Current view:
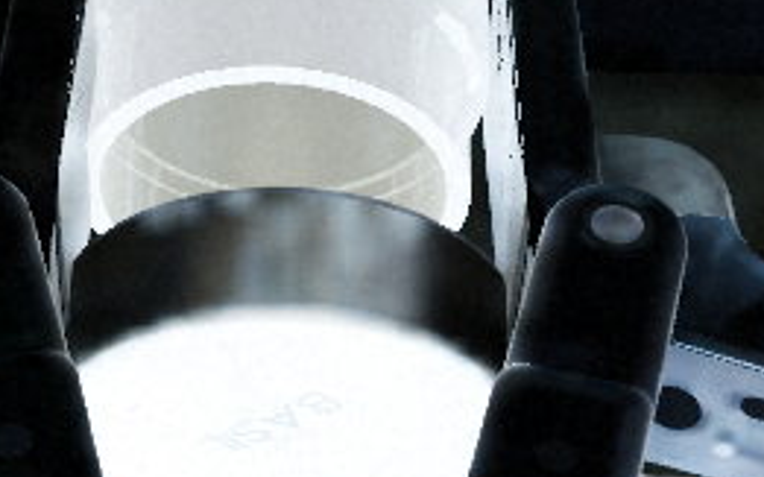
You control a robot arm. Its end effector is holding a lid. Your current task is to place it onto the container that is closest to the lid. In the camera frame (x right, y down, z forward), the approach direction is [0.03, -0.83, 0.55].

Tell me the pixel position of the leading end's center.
(286, 315)
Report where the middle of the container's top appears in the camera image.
(273, 195)
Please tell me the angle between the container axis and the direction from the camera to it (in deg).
53°
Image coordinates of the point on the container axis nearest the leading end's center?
(268, 287)
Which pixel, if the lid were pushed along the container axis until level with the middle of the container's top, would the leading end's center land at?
(290, 224)
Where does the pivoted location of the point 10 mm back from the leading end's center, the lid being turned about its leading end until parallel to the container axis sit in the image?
(282, 403)
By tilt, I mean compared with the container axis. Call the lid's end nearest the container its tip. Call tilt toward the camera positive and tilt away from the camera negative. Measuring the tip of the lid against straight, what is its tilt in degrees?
+2°
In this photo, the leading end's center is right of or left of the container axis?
Right
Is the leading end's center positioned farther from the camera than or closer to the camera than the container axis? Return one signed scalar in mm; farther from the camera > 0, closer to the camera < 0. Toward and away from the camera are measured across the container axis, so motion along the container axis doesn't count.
4.6
